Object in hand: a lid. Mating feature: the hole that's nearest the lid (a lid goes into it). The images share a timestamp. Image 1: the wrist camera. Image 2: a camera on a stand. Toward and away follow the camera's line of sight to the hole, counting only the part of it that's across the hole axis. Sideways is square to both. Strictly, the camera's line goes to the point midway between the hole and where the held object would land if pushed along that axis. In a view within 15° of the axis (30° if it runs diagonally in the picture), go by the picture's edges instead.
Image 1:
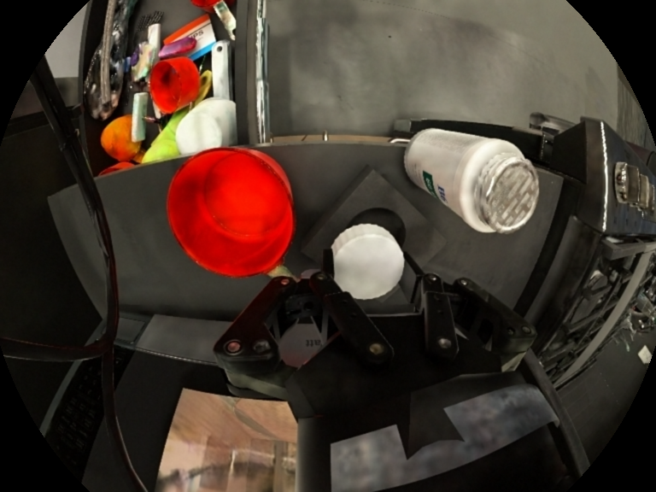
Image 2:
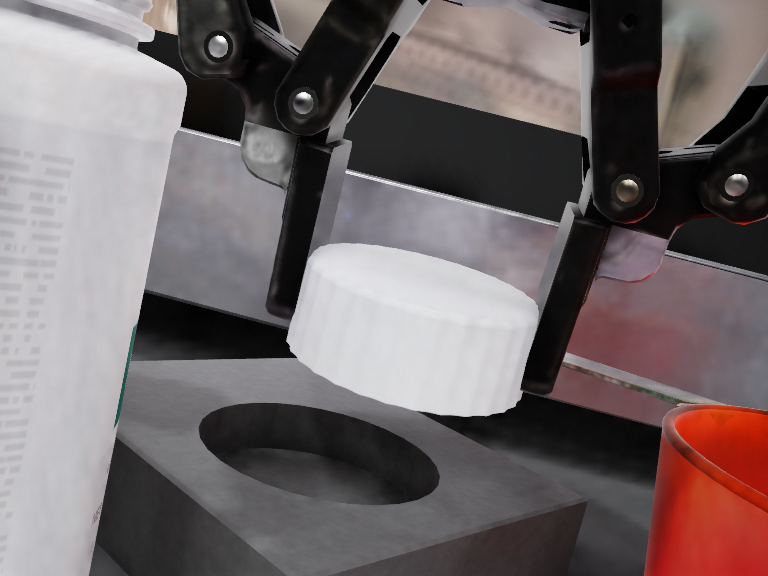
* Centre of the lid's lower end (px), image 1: (364, 256)
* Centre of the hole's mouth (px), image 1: (375, 237)
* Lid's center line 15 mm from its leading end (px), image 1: (368, 267)
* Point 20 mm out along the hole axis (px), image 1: (381, 250)
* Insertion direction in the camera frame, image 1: [-0.04, -0.50, 0.87]
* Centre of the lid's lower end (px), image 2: (404, 362)
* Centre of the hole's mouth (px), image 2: (321, 447)
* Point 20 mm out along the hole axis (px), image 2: (342, 359)
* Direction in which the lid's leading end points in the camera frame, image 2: [-0.24, 0.94, 0.24]
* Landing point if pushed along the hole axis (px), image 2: (380, 456)
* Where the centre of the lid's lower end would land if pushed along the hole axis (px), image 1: (359, 242)
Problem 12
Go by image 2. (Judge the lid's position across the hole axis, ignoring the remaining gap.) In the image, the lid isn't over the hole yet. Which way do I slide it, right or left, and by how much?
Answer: Left, 13.0 mm
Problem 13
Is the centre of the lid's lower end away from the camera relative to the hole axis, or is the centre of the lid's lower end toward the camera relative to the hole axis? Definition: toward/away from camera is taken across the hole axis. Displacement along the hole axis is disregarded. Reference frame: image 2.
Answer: Away
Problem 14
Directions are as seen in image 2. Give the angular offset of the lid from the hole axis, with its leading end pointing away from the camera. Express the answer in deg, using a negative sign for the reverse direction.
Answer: +5
